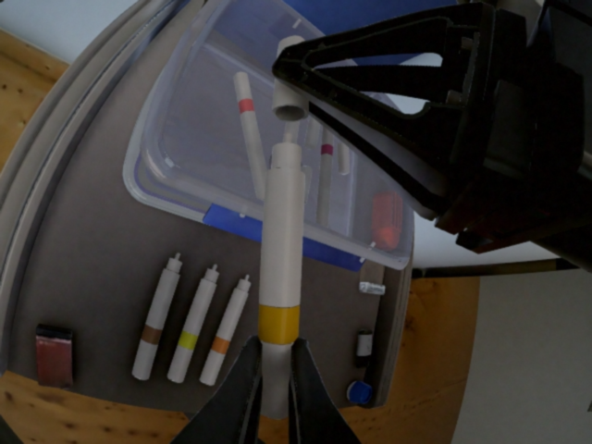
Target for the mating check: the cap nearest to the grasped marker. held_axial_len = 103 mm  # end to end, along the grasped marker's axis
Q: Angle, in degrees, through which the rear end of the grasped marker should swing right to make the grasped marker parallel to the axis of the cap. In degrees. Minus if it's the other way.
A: 0.4

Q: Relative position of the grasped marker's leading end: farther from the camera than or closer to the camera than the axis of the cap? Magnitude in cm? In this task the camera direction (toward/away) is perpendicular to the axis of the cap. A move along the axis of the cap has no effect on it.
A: 0.0 cm

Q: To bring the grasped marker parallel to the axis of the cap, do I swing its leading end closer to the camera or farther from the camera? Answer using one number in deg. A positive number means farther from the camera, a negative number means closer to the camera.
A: 3.3
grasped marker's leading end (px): (288, 132)
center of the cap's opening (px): (290, 113)
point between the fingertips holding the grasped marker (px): (277, 347)
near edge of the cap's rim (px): (290, 105)
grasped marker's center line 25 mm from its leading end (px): (284, 199)
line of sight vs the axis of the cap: 58.4°
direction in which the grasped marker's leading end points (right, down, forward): [0.04, -0.99, 0.12]

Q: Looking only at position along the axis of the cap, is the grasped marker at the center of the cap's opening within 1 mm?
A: no
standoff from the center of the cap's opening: 0.8 cm
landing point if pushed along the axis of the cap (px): (289, 113)
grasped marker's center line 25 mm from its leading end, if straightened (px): (284, 198)
